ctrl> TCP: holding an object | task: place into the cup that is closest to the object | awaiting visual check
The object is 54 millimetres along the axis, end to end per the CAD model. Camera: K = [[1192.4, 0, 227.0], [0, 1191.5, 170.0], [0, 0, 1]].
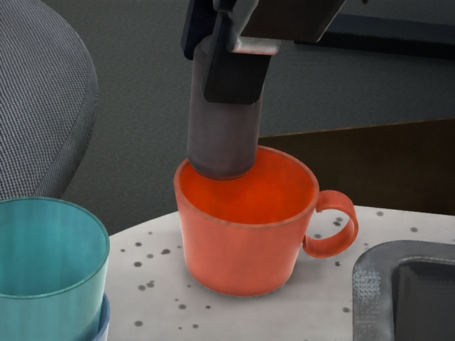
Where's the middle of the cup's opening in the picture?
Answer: (247, 182)
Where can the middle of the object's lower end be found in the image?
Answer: (220, 164)
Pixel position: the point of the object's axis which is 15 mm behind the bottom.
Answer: (223, 132)
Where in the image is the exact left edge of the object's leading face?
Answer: (189, 161)
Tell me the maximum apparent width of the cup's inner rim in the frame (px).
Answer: 135 px
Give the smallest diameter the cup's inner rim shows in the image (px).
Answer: 77 px
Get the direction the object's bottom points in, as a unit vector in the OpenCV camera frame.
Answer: [-0.08, 0.82, 0.57]
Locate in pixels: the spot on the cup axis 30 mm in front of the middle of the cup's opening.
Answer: (253, 119)
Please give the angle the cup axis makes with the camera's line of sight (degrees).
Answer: 55 deg
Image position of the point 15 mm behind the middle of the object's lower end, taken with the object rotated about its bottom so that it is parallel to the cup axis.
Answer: (223, 132)
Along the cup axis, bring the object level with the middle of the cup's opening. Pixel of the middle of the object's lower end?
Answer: (220, 167)
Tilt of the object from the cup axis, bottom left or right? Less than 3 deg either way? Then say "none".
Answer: none
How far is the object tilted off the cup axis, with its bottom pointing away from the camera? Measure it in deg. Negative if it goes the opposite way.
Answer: 0
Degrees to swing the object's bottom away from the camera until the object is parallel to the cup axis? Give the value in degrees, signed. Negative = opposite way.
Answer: 0
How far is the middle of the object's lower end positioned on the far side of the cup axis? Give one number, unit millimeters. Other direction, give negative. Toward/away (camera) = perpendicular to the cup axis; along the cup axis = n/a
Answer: +9.0
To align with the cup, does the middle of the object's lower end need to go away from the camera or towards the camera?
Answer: Towards
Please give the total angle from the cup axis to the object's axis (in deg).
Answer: 0 deg
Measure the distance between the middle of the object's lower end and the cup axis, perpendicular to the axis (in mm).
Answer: 14.4 mm
